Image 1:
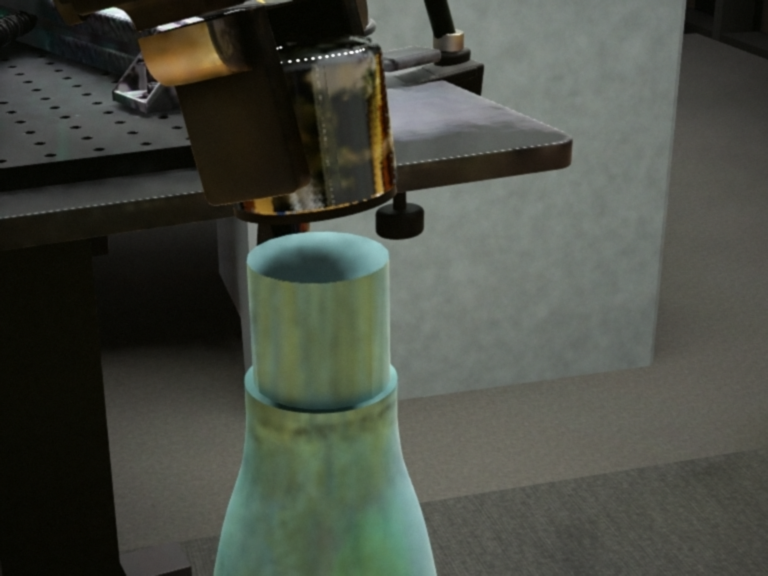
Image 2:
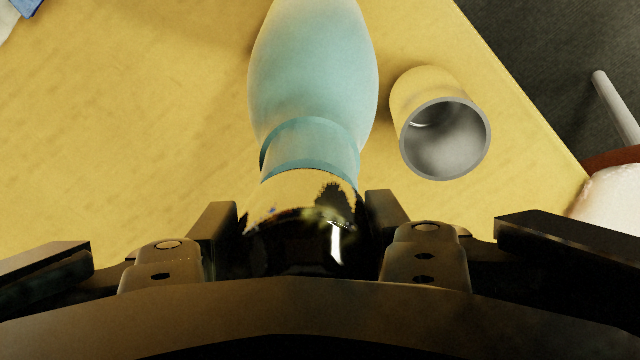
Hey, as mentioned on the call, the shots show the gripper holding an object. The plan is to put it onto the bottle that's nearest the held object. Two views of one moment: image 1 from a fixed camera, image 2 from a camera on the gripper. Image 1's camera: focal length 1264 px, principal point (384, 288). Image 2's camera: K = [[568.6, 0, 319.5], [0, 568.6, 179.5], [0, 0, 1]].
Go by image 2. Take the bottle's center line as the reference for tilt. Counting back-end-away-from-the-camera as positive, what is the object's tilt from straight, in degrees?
-9 degrees

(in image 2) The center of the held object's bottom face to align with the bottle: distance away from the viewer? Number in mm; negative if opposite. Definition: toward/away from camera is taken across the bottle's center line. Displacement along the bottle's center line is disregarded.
0.2

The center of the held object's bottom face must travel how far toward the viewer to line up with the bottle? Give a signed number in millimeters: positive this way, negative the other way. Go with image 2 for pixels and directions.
-0.2

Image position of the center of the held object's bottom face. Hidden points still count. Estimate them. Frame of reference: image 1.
(315, 202)

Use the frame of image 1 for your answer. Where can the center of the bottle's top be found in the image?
(317, 255)

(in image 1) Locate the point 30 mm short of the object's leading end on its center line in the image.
(294, 67)

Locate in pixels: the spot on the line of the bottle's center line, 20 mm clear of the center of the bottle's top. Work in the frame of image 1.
(316, 170)

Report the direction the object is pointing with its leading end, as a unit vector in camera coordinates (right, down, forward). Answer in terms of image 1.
[0.14, 0.94, 0.32]

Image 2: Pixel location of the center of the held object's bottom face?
(305, 227)

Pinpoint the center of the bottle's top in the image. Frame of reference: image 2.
(307, 206)

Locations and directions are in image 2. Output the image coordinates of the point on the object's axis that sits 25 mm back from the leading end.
(303, 267)

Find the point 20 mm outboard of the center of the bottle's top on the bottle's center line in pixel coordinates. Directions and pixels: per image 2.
(305, 242)

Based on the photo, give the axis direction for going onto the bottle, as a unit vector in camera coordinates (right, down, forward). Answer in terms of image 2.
[0.00, -0.45, 0.89]

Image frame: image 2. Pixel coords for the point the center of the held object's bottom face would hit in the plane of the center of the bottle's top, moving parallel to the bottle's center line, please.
(306, 205)

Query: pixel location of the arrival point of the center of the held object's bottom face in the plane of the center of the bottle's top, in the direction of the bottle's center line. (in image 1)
(316, 255)
